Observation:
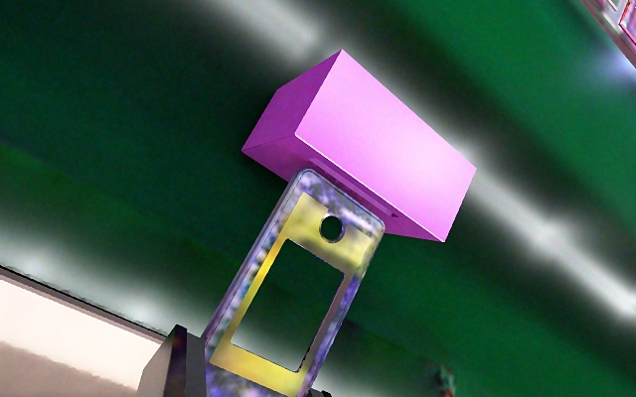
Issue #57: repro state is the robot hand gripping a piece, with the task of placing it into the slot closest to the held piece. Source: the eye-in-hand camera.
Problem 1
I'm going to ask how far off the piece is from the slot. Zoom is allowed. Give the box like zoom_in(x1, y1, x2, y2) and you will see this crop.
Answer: zoom_in(140, 57, 480, 397)
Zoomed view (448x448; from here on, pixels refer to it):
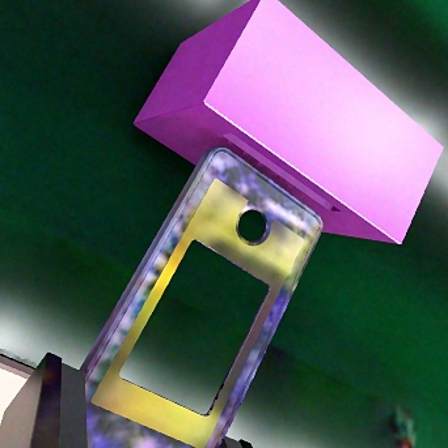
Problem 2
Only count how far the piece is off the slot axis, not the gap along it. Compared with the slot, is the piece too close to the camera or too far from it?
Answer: Too close
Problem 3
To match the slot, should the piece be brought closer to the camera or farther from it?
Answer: Farther
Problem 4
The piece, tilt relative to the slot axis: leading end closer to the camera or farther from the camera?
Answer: farther
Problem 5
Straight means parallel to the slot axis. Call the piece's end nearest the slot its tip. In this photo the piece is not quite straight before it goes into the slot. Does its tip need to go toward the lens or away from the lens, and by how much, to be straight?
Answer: Toward the lens, 4°
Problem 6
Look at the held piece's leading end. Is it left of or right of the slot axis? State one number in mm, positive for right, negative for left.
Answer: -2.7
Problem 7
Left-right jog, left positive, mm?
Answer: -2.7 mm
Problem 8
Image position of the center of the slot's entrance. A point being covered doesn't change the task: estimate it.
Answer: [284, 174]
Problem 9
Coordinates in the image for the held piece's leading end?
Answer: [271, 182]
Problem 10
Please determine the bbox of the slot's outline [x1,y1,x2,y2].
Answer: [221, 133, 342, 211]
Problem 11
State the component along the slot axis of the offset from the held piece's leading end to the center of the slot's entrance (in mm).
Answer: 5.6
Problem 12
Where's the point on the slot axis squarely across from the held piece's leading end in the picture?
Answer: [277, 188]
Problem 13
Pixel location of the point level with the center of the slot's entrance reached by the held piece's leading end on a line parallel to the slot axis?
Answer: [278, 168]
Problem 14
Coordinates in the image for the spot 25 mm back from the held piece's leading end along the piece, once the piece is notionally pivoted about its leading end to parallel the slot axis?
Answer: [238, 246]
